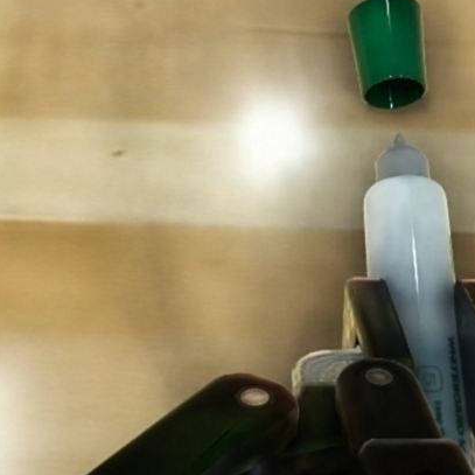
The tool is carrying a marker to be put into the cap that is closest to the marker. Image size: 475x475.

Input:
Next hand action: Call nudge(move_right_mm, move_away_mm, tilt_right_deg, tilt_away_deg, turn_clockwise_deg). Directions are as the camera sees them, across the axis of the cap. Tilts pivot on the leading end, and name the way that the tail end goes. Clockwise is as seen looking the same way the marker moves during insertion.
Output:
nudge(0.1, 2.2, 2, 6, 0)
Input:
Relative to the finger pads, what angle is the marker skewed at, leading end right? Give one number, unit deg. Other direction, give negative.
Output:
0
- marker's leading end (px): (399, 134)
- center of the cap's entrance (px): (394, 93)
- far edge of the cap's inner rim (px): (396, 107)
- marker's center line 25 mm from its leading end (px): (407, 233)
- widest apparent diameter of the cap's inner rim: 59 px
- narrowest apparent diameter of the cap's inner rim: 29 px
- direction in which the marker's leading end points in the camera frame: [0.01, -0.88, 0.48]
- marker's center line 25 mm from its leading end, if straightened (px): (412, 237)
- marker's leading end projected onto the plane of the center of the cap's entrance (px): (393, 88)
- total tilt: 6°
